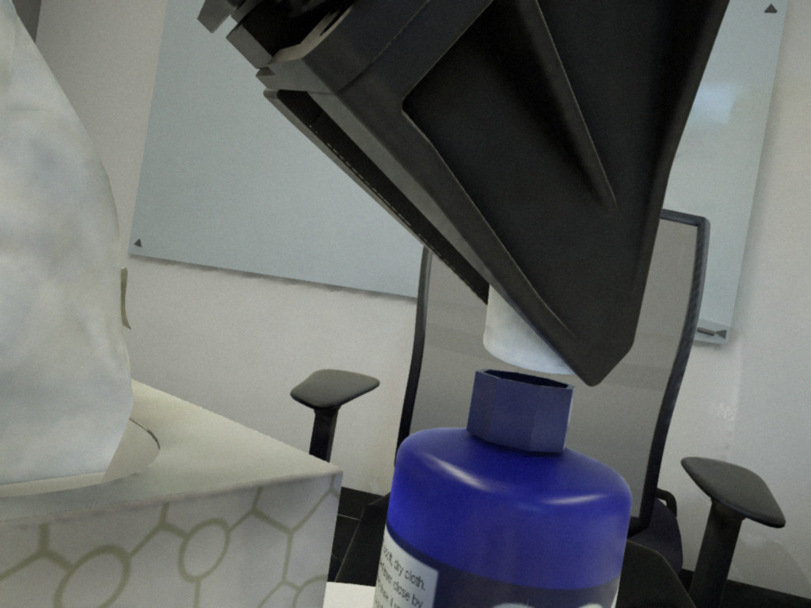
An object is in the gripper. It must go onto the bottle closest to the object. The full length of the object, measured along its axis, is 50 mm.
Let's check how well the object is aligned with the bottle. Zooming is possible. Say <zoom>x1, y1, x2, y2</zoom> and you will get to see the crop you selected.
<zoom>420, 240, 680, 500</zoom>
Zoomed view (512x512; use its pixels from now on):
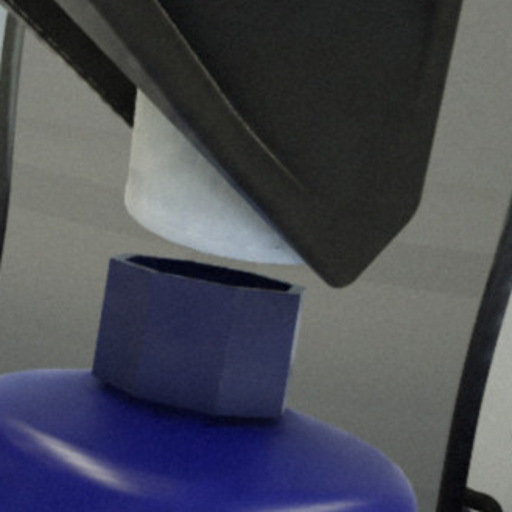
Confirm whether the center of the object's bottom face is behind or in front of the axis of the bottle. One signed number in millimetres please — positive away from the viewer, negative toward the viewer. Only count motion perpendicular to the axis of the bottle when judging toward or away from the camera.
+1.8
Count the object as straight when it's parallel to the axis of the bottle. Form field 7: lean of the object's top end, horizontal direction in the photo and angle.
Left, 2°
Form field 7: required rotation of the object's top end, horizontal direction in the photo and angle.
Right, 2°
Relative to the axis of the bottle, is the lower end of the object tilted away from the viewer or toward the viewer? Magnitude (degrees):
18 degrees away
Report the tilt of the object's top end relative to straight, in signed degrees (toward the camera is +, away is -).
+18°
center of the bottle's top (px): (208, 272)
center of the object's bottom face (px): (248, 213)
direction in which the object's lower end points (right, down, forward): [-0.05, 0.95, 0.31]
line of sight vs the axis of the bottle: 84 degrees
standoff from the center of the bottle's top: 7.1 mm
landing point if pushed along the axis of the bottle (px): (238, 276)
